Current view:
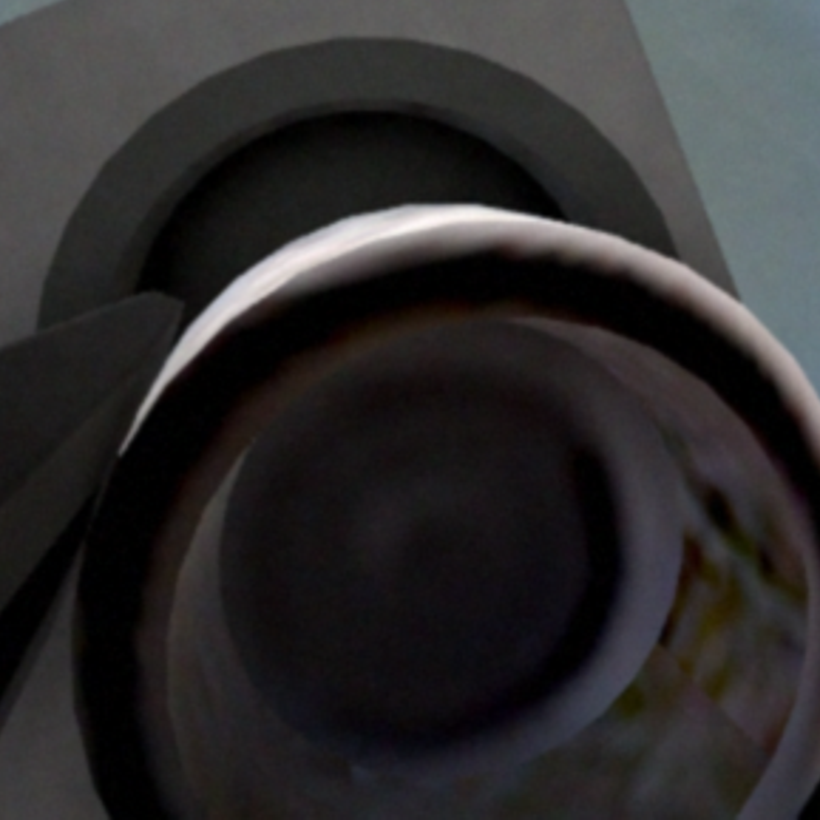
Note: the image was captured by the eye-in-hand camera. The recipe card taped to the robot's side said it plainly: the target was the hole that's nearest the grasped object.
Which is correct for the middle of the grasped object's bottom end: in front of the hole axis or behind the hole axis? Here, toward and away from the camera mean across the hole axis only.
Behind
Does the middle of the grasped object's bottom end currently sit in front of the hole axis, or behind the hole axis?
Behind
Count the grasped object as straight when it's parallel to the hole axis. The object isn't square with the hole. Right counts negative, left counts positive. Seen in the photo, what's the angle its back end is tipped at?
-4.0°
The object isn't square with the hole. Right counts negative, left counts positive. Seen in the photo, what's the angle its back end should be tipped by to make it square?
4.0°
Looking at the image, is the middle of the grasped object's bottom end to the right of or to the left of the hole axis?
Right
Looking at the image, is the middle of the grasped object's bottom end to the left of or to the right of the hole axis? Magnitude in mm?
3.0 mm right
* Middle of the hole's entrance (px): [374, 373]
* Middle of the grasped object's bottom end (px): [442, 517]
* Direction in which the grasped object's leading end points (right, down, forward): [-0.15, -0.06, 0.99]
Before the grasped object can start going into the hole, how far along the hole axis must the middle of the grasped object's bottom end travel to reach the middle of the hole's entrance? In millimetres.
Unclear from nearly end-on: roughly 9 to 20 mm. A side view would settle it.
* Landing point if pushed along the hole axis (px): [427, 466]
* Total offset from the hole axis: 11.4 mm
